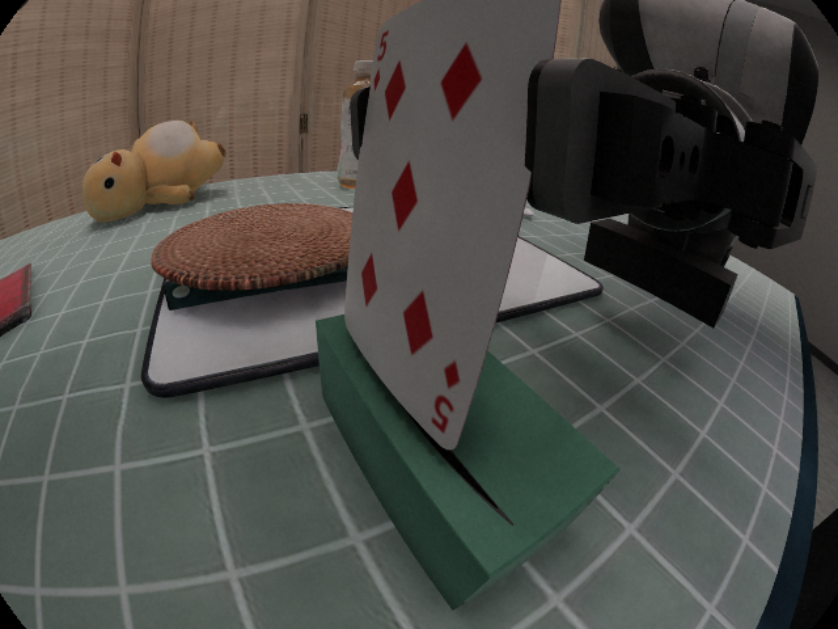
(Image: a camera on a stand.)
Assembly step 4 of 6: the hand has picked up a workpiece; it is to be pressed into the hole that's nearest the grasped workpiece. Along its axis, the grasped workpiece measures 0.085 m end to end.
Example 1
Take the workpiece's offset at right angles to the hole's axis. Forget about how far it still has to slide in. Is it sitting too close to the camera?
No

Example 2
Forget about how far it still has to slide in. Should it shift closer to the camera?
Yes

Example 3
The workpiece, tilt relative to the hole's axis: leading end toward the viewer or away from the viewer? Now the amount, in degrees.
6° toward

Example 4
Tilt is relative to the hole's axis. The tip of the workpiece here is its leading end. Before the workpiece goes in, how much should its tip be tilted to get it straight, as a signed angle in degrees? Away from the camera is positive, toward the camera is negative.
+6°
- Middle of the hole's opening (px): (417, 418)
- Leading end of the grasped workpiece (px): (382, 377)
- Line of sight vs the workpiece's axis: 53°
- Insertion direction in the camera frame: [-0.10, 0.84, 0.53]
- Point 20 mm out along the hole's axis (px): (427, 351)
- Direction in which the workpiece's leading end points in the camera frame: [-0.15, 0.89, 0.44]
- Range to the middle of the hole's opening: 8.2 cm
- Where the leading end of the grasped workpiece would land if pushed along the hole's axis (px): (382, 390)
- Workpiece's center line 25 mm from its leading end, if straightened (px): (388, 284)
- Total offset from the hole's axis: 12.1 mm
